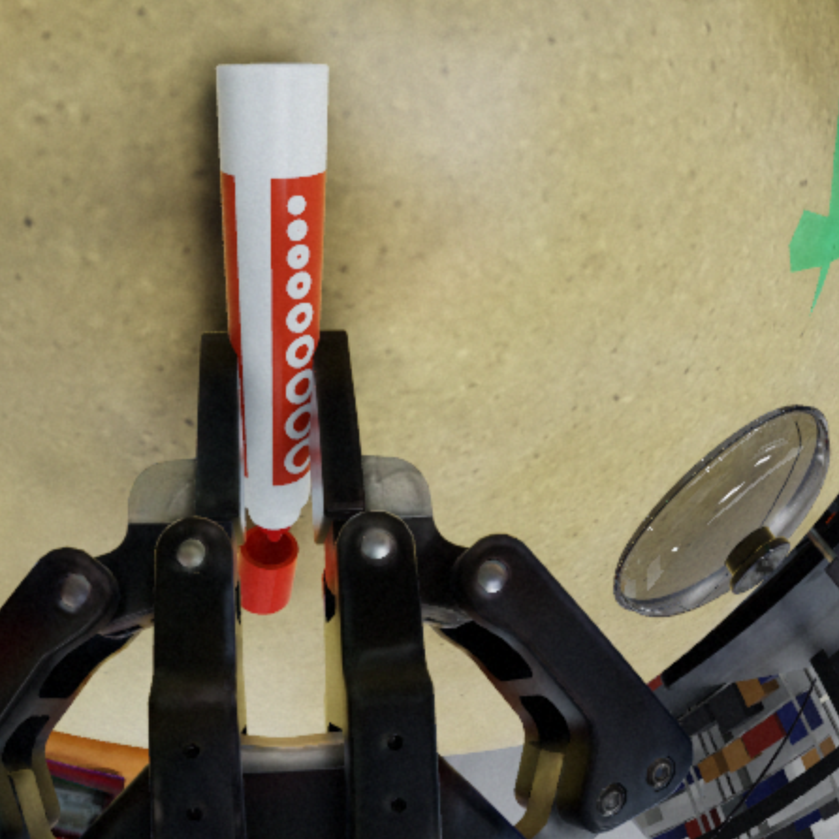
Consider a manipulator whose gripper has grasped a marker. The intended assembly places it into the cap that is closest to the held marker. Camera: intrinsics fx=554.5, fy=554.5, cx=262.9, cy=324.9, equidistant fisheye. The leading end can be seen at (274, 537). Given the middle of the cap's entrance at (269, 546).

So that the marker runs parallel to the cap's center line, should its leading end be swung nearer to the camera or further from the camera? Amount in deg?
1 degree further

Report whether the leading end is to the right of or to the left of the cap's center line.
Right

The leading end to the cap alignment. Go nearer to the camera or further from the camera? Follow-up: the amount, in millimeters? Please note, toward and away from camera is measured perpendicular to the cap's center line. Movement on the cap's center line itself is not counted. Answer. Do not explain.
6.9 mm further
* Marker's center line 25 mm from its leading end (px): (274, 464)
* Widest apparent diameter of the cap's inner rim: 48 px
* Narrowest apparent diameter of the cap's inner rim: 36 px
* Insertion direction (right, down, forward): [-0.09, 0.87, 0.49]
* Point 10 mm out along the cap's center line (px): (272, 523)
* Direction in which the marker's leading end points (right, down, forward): [0.01, 0.89, 0.47]
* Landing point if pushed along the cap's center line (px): (269, 566)
